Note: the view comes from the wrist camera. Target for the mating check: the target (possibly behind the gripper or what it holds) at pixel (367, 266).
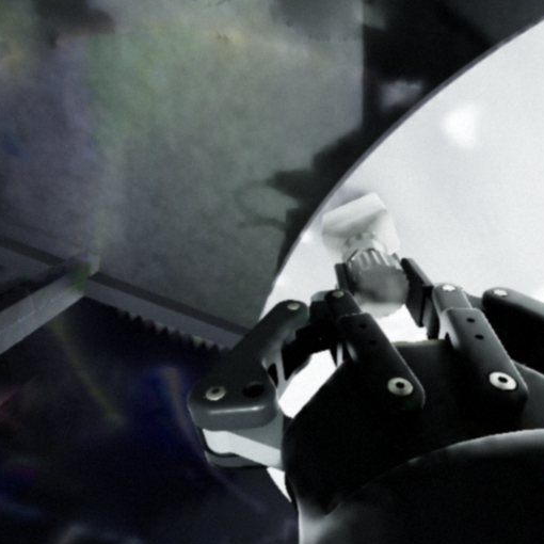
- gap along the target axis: 26.8 mm
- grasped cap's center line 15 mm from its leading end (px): (377, 289)
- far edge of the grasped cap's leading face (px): (378, 301)
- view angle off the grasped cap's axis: 27°
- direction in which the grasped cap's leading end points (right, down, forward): [-0.04, -0.48, 0.88]
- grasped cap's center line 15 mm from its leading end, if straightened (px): (375, 290)
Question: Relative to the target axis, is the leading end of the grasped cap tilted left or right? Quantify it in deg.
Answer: left, 4°
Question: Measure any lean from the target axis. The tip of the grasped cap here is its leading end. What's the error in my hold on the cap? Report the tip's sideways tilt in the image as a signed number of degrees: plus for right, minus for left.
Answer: -4°
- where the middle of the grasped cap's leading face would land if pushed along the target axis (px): (366, 259)
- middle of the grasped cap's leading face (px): (371, 277)
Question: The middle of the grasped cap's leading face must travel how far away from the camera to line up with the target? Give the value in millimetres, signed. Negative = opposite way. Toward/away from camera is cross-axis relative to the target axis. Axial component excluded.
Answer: 4.5
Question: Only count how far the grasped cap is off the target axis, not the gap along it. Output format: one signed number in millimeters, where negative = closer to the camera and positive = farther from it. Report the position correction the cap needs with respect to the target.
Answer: 4.5
